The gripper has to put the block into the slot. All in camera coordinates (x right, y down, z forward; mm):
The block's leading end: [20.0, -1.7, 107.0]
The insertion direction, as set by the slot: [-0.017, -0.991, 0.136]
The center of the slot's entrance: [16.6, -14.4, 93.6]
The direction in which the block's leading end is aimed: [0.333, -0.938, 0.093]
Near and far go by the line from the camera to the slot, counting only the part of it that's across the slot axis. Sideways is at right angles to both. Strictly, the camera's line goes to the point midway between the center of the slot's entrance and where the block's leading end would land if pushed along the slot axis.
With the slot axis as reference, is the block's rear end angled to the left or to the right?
left
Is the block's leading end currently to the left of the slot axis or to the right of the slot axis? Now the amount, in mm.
0.4 mm right
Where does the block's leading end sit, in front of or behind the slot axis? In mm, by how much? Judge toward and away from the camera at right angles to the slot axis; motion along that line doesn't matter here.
15.3 mm behind
